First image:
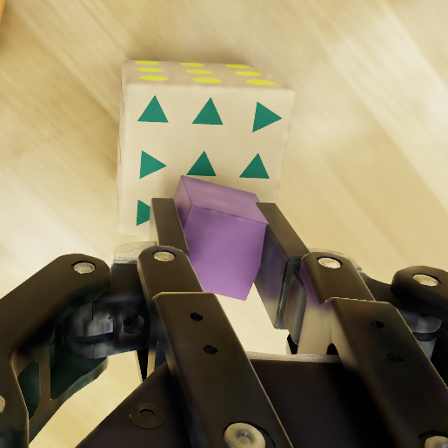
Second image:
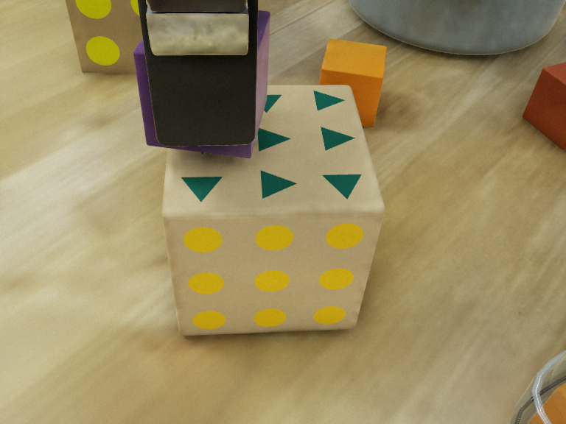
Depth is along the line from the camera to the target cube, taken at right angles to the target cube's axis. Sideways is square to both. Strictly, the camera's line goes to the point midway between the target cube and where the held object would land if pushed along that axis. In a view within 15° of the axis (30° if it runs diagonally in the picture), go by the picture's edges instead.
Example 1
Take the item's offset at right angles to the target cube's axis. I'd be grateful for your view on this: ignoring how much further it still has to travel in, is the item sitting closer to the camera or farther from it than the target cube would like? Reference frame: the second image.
closer

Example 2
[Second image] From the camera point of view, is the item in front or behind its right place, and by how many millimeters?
In front, 2.1 mm

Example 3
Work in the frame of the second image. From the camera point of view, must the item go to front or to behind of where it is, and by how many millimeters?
To behind, 2.1 mm

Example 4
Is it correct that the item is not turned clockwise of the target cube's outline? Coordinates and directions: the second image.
No

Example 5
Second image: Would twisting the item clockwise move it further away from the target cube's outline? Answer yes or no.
Yes

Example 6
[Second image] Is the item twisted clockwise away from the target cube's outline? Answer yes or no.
Yes

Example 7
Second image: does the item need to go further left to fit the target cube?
no

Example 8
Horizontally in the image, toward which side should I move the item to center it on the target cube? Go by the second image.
The right.
